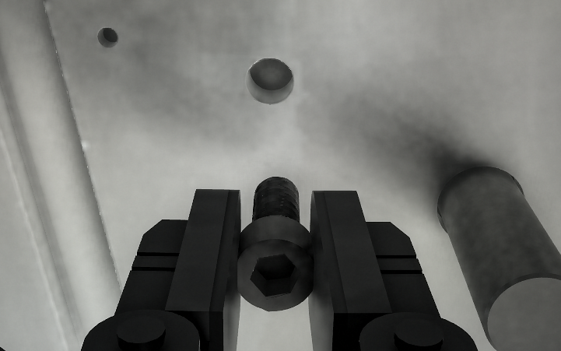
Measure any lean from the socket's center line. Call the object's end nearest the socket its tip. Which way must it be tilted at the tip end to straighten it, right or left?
right
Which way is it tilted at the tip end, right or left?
left
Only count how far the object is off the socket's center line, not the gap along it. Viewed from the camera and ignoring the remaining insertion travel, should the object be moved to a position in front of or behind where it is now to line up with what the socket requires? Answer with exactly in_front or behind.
in_front
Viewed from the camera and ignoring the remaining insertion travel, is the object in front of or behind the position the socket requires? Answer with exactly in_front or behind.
behind
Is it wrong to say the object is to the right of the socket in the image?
No
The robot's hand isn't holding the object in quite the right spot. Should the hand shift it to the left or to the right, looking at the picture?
It should shift it to the left.
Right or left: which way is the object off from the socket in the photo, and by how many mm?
Right, 4 mm
